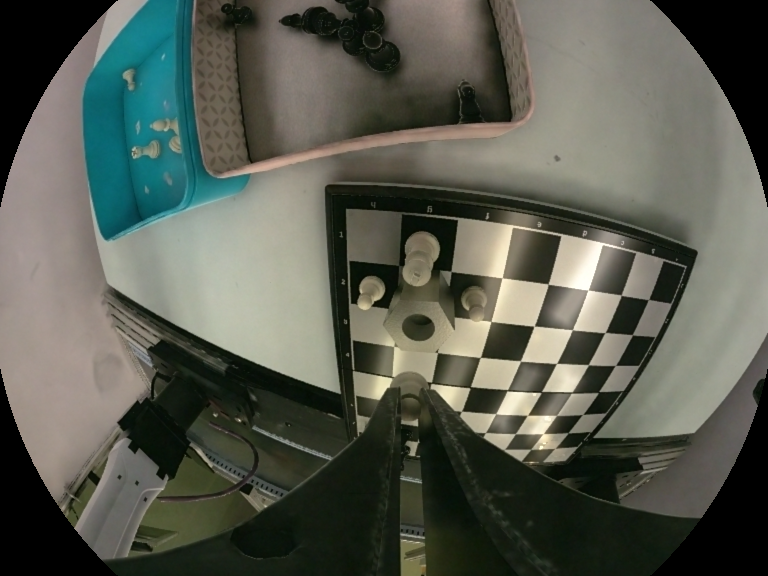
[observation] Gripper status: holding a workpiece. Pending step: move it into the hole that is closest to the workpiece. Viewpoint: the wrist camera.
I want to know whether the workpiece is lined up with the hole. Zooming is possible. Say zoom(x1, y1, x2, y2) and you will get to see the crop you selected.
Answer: zoom(330, 290, 550, 510)
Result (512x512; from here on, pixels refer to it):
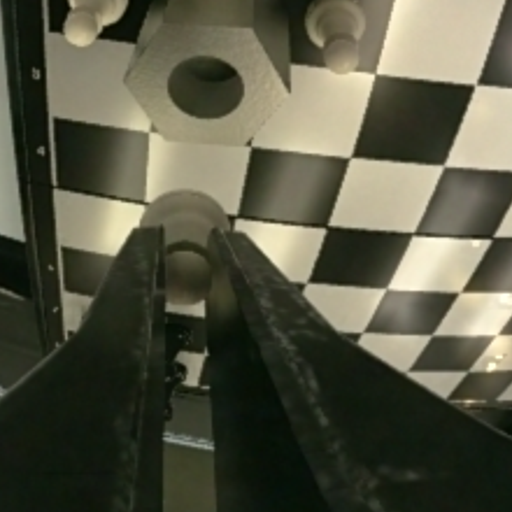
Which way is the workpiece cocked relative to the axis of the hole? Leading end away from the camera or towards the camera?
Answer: Away
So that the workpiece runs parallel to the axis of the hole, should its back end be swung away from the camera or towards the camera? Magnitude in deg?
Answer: 28° away
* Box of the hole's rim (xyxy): [167, 55, 244, 119]
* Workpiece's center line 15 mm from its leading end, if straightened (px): (171, 297)
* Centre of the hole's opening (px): (205, 88)
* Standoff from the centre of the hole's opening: 37 mm
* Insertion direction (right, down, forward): [0.20, -0.45, 0.87]
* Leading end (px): (184, 230)
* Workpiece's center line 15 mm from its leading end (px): (184, 264)
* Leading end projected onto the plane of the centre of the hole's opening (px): (206, 106)
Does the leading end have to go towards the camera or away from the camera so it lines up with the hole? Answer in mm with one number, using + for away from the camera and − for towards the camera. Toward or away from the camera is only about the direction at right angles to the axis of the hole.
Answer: -5
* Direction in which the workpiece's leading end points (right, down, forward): [0.09, 0.00, 1.00]
